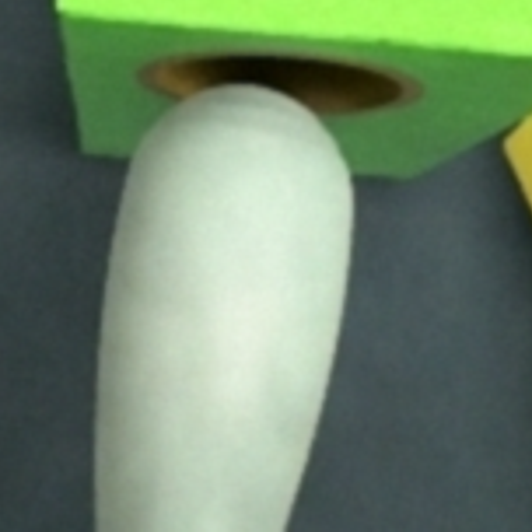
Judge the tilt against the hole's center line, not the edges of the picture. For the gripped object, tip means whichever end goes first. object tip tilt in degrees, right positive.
5
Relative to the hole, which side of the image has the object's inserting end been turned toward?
Right
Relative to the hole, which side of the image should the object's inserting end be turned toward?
Left
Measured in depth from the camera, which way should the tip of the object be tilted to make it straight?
Toward the camera
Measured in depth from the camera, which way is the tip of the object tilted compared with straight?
Away from the camera
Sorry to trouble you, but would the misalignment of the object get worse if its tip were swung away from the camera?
Yes
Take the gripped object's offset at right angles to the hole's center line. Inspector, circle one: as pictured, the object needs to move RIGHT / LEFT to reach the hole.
Right
